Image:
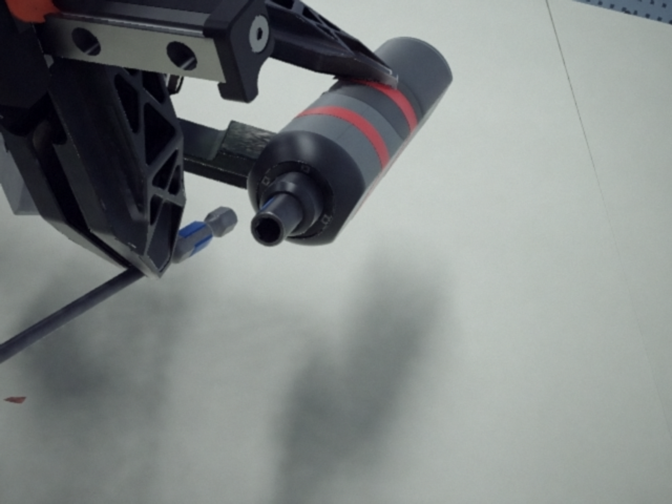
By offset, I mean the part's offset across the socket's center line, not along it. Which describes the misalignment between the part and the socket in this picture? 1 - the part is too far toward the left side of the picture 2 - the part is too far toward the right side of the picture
1
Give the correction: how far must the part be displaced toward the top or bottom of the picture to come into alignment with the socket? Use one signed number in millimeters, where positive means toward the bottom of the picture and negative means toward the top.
+6 mm
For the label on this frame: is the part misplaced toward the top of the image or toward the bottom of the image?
Top
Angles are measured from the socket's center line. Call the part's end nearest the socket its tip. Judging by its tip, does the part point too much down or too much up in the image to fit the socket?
up
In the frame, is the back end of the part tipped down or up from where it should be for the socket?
down
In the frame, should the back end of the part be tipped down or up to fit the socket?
up
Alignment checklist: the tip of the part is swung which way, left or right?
right
